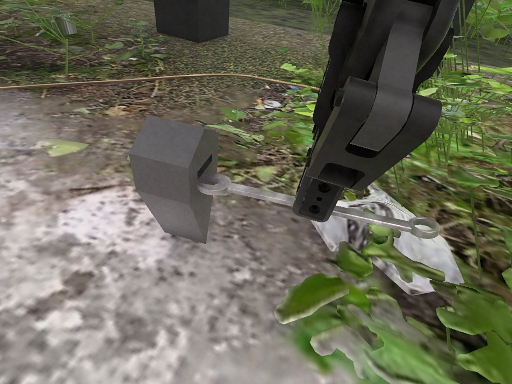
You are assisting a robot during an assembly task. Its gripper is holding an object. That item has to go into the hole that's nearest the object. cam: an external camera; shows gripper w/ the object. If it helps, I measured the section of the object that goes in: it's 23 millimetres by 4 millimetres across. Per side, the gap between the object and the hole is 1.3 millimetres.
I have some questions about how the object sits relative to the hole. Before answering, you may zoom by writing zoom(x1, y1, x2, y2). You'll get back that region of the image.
zoom(120, 90, 300, 270)
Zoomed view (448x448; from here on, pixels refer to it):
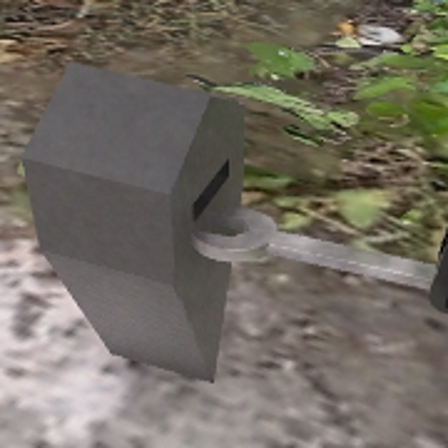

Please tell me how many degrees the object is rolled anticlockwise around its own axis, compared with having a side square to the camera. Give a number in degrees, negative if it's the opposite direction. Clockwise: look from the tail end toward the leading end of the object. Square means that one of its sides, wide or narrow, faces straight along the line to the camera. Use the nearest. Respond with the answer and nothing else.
31.6

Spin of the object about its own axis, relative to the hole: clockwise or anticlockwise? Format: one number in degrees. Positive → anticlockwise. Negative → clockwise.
-7.8

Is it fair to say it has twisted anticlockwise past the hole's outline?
No

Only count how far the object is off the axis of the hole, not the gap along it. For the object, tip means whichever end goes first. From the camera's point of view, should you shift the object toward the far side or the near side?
The far side

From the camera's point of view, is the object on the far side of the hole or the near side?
The near side

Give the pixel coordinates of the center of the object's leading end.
(198, 225)

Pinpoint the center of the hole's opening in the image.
(211, 189)

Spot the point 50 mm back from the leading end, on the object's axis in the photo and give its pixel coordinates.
(382, 266)

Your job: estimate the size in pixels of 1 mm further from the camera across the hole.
1.2

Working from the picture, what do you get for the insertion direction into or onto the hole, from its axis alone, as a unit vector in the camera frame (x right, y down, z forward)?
[-0.96, -0.24, 0.14]

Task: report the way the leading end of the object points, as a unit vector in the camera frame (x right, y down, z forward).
[-0.97, -0.21, 0.15]

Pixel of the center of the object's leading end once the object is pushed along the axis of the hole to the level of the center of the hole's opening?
(191, 223)

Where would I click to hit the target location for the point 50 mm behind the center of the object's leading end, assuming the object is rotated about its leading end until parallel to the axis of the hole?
(380, 271)
